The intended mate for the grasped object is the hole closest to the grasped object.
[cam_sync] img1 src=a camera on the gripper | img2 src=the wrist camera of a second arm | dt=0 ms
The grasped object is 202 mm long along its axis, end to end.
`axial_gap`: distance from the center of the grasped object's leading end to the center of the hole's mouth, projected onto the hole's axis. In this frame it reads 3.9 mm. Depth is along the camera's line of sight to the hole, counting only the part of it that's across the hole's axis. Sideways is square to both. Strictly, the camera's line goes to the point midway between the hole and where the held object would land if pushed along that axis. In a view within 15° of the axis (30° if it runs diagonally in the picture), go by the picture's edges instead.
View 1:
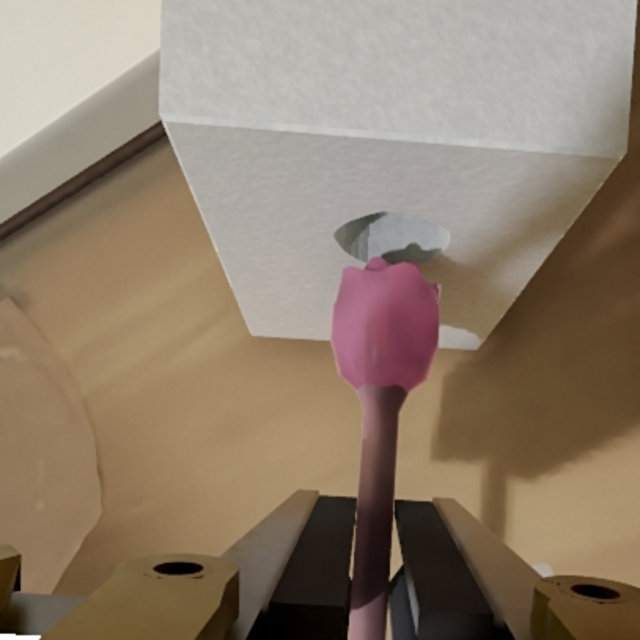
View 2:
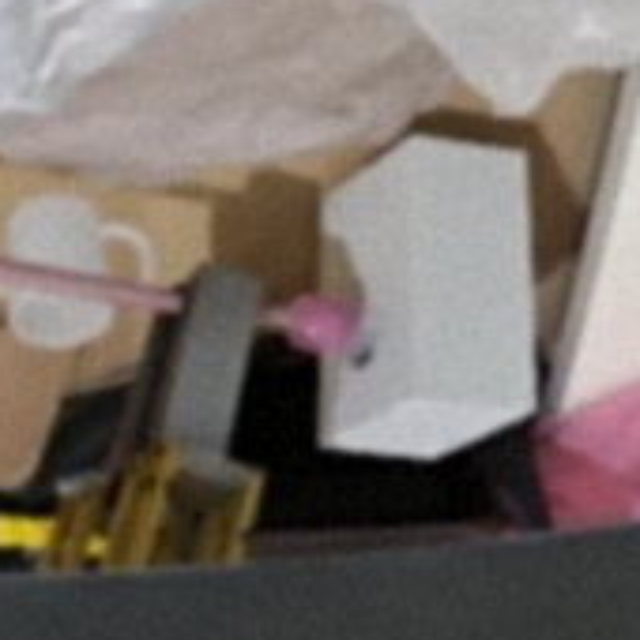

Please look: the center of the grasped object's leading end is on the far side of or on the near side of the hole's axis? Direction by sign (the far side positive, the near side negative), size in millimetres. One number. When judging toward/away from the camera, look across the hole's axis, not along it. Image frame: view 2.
1
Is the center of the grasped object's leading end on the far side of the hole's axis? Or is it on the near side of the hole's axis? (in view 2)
Far side
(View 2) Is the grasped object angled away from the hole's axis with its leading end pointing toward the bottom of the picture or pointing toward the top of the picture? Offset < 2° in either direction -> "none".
none
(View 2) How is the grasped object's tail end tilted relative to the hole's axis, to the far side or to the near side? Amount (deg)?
Near side, 0.8°
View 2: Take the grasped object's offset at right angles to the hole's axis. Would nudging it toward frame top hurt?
Yes
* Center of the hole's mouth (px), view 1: (392, 241)
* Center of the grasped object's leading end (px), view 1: (389, 270)
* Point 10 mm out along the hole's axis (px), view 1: (390, 298)
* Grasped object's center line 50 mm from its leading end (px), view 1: (373, 538)
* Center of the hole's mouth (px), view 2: (362, 339)
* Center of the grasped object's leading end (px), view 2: (351, 329)
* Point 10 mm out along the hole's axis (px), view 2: (335, 336)
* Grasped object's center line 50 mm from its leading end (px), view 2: (215, 308)
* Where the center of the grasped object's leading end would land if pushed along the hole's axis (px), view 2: (362, 330)
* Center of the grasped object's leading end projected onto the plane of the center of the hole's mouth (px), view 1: (390, 249)
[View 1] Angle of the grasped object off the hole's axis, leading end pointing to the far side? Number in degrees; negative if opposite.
-0.1
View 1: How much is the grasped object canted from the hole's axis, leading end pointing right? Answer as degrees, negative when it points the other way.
0.9
